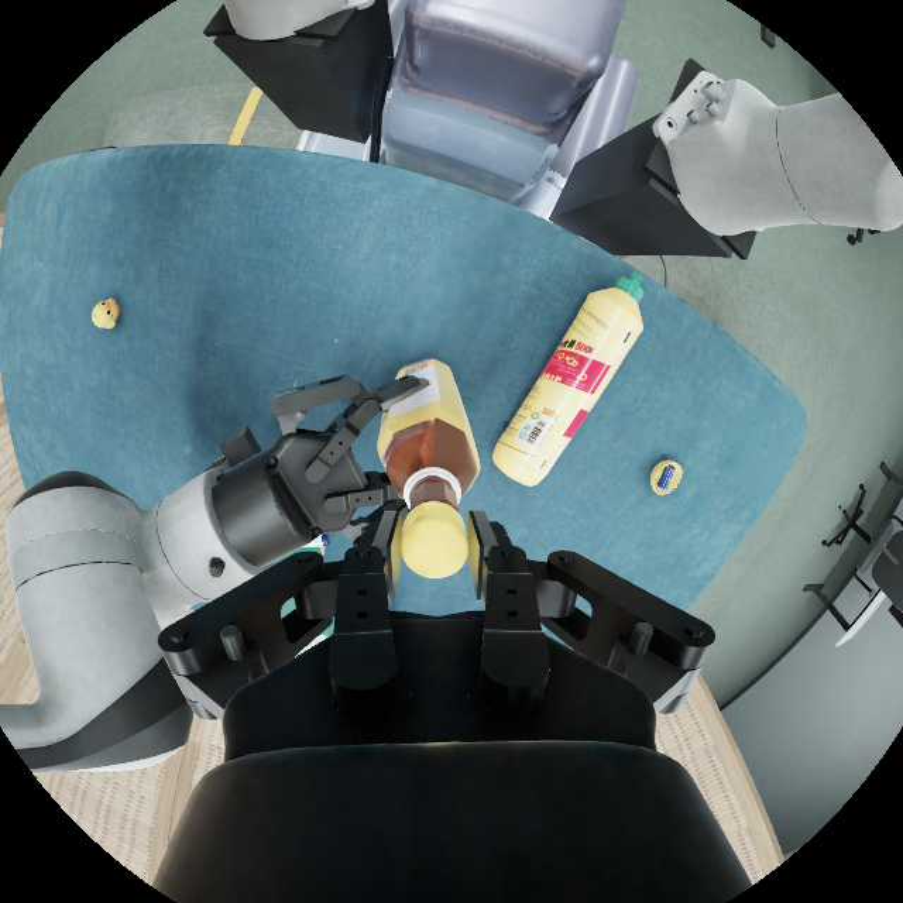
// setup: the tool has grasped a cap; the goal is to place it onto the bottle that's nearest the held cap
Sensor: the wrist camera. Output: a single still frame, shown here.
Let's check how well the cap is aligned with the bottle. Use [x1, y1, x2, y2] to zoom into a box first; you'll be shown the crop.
[350, 450, 500, 600]
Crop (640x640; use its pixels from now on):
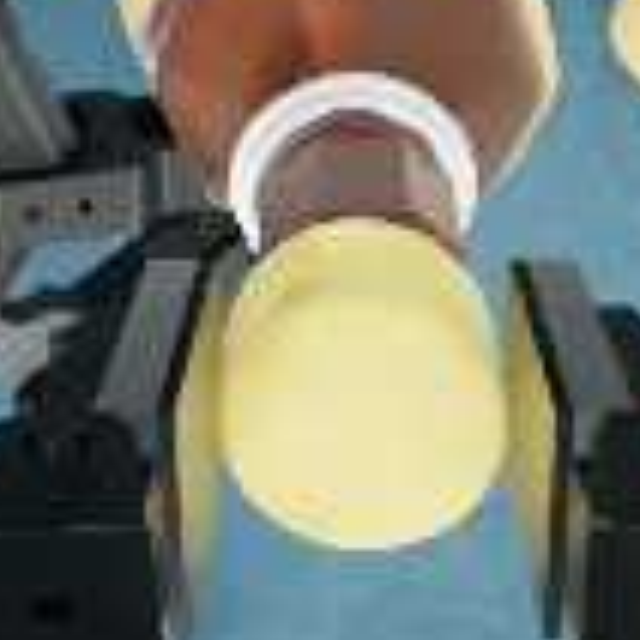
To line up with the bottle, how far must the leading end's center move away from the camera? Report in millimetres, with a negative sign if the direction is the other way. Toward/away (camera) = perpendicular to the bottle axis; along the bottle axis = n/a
-2.5
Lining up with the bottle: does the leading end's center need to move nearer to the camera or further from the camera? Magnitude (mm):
Nearer, 2.5 mm
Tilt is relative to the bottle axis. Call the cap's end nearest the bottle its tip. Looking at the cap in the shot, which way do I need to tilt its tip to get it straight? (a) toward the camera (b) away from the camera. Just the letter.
a
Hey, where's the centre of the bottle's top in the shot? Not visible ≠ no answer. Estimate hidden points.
(359, 289)
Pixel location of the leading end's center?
(364, 345)
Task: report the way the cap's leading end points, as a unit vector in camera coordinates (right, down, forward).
[-0.06, -0.21, 0.97]
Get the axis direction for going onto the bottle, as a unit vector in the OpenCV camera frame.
[-0.08, -0.45, 0.89]
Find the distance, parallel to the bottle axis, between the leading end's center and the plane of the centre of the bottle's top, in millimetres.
6.7 mm
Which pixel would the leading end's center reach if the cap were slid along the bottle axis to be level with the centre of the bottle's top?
(362, 307)
